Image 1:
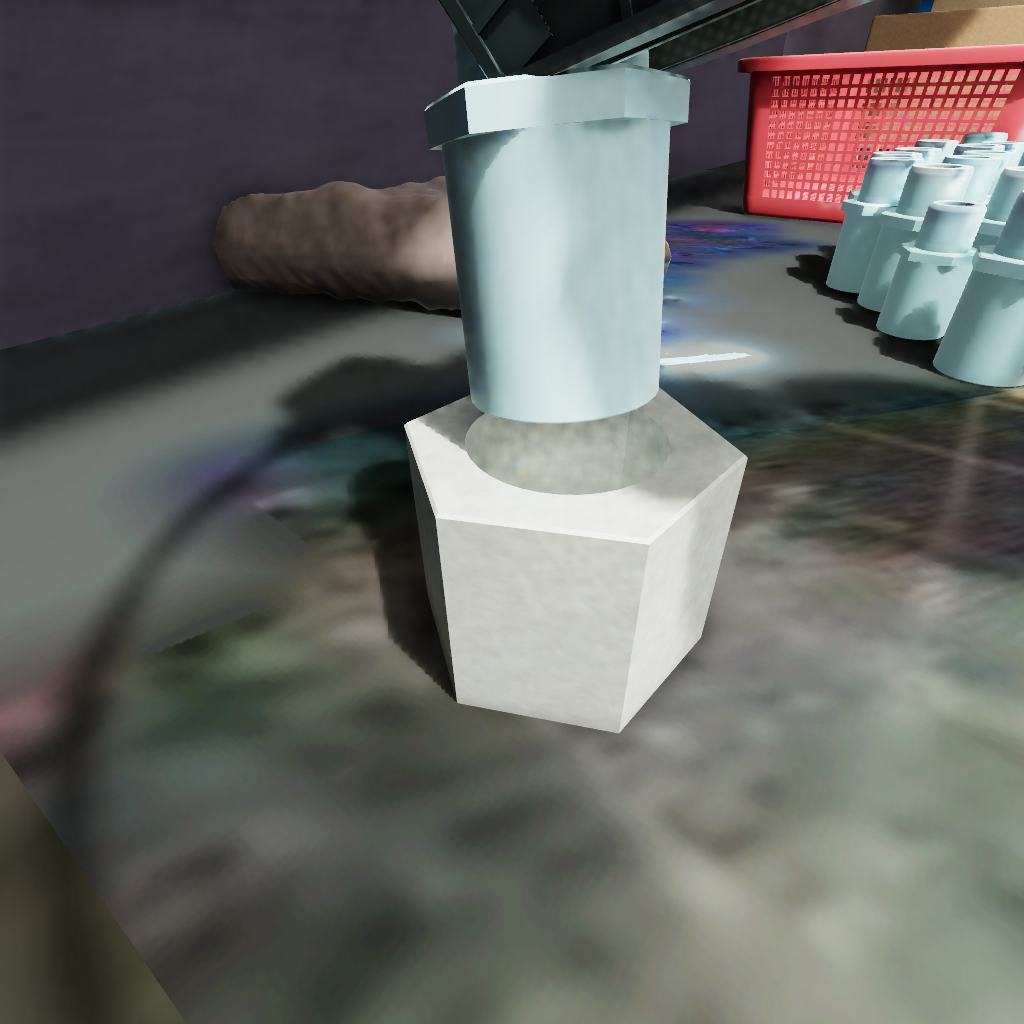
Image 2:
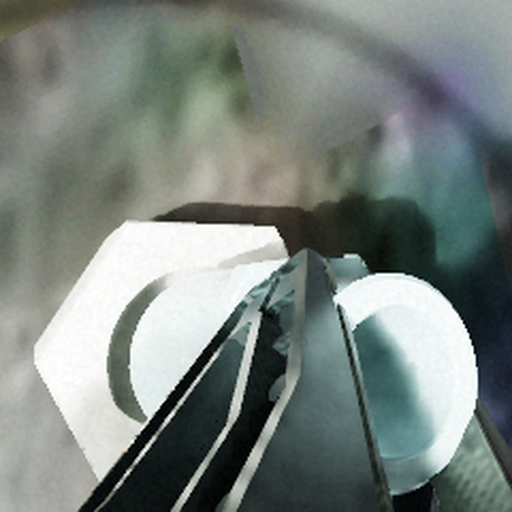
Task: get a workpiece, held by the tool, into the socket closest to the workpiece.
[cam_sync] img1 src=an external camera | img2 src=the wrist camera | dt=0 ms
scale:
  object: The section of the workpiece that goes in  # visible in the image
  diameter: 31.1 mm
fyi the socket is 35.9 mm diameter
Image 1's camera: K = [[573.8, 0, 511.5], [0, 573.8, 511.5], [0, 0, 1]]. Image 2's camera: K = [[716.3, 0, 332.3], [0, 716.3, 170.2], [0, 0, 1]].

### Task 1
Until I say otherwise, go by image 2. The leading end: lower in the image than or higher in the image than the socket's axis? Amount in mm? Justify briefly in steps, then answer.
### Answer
Leading end at x=212, y=356, socket at x=200, y=356
Gap along the axis ≈ 8.7 mm
Pushed straight in, it lands at x=202, y=352
Its miss has a component of 3.9 px up in the image
Scale that way ≈ 5.15 px/mm
Offset = 3.9 / 5.15 = 0.8 mm
Answer: higher, 0.8 mm
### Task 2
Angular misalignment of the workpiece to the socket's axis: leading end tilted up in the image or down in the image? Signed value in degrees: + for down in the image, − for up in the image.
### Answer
1
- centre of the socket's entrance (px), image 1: x=566, y=437
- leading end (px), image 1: x=563, y=392
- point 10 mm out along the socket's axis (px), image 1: x=568, y=384
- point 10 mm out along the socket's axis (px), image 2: x=211, y=361
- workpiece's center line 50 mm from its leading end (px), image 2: x=350, y=374
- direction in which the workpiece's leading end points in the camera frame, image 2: [-0.50, 0.17, 0.85]
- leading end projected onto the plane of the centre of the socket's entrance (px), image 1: x=561, y=437
